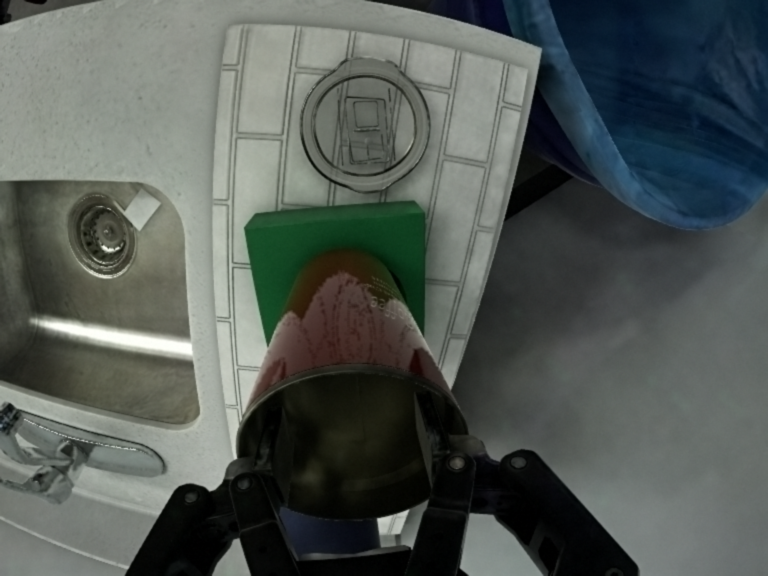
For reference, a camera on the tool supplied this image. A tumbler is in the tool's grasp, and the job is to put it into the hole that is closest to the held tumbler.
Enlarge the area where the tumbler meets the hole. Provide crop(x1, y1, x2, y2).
crop(210, 190, 550, 530)
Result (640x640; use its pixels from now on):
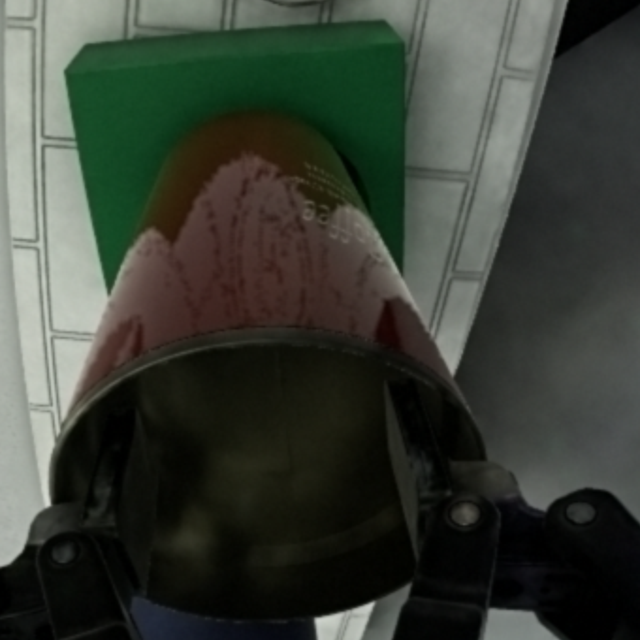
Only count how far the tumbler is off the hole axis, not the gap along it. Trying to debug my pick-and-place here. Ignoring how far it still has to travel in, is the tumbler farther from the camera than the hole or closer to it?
Closer
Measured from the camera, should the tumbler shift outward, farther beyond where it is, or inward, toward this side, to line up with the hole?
Outward
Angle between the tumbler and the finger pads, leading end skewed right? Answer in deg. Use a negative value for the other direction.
-1
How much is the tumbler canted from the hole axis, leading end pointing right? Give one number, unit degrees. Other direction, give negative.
0
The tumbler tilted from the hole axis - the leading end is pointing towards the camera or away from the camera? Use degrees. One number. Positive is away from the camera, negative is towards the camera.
1
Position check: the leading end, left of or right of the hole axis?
Left
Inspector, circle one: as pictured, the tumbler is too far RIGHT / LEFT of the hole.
Left
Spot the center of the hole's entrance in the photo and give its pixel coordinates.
(271, 222)
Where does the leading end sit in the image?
(252, 199)
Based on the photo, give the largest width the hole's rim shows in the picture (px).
198
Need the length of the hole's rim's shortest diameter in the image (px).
174
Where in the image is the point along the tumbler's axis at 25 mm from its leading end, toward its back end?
(254, 232)
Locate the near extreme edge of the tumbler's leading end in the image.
(245, 108)
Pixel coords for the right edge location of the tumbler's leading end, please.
(347, 191)
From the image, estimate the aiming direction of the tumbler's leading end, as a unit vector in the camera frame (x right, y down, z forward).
[-0.11, -0.41, 0.90]
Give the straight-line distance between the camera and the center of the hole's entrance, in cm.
26.8 cm
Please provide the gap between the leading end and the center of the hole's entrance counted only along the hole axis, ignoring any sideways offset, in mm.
3.5
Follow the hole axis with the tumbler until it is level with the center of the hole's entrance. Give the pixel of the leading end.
(252, 194)
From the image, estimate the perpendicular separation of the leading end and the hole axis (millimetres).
13.5
